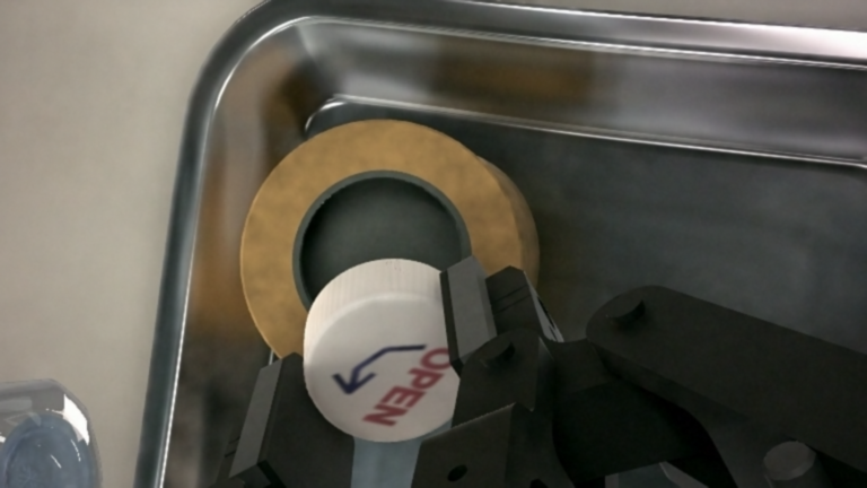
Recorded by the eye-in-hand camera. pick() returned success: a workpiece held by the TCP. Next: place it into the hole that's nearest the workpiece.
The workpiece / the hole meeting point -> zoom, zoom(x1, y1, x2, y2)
zoom(160, 38, 610, 488)
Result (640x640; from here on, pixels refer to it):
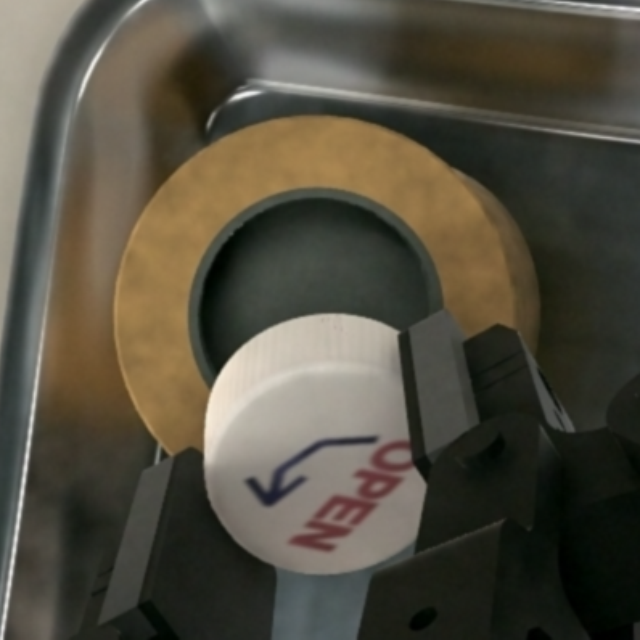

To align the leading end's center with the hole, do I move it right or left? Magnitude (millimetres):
1.0 mm left

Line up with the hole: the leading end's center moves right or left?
left

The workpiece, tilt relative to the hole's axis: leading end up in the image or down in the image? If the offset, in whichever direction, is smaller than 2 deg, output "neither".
up

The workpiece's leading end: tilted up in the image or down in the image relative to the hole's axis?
up

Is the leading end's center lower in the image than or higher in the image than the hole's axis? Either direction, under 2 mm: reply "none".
lower

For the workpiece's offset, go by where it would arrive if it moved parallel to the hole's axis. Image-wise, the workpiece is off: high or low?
Low
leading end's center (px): [327, 422]
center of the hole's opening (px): [317, 317]
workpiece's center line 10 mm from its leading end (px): [332, 464]
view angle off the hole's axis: 4 deg
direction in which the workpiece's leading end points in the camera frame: [-0.09, -0.45, 0.89]
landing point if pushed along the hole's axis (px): [324, 406]
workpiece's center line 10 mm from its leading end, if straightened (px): [330, 433]
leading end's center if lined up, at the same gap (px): [320, 325]
